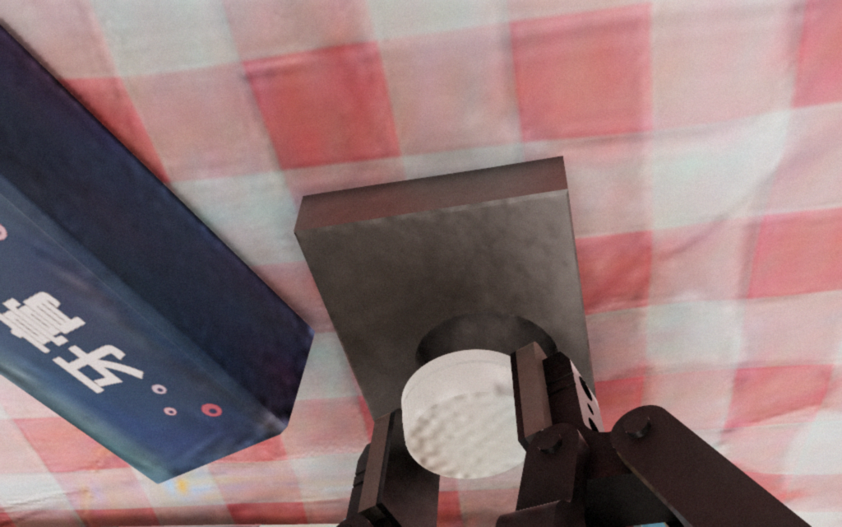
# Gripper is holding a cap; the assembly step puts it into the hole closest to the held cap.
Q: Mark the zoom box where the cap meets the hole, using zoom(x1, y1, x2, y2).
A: zoom(290, 160, 630, 500)
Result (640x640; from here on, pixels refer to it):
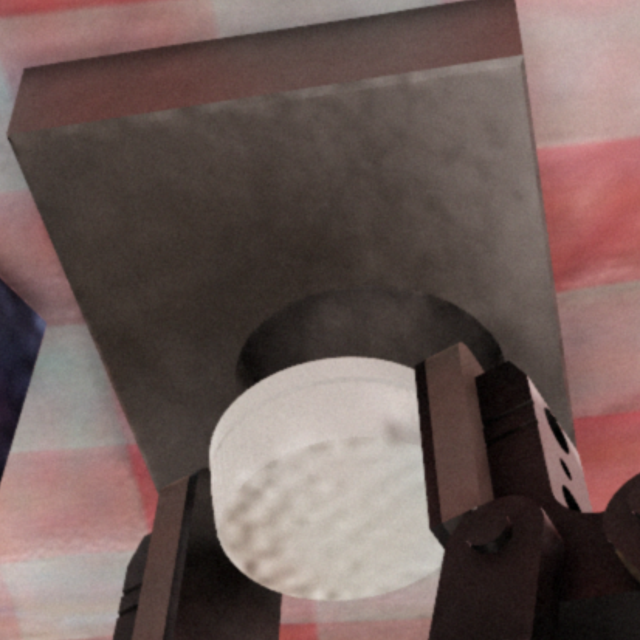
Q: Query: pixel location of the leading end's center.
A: (336,447)
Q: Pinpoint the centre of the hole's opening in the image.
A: (370,382)
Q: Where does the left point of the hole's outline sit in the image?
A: (235,382)
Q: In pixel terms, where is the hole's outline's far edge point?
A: (370,468)
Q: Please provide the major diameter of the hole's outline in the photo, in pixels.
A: 271 px
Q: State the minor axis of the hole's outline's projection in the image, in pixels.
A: 182 px
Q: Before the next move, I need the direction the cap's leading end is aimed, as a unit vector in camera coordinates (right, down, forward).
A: [-0.07, -0.62, 0.78]
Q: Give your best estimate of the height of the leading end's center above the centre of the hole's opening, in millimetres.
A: 15 mm
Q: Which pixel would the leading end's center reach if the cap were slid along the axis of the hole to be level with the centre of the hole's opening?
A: (337,369)
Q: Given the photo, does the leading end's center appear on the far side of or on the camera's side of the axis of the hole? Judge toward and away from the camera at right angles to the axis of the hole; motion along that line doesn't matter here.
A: camera's side
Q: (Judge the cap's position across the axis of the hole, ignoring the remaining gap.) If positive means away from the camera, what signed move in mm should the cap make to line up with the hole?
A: +3 mm
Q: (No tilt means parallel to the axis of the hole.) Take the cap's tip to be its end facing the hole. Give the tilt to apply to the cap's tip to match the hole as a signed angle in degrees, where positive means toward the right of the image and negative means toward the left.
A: +7.0°
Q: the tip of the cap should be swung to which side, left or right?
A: right
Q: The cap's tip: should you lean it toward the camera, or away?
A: toward
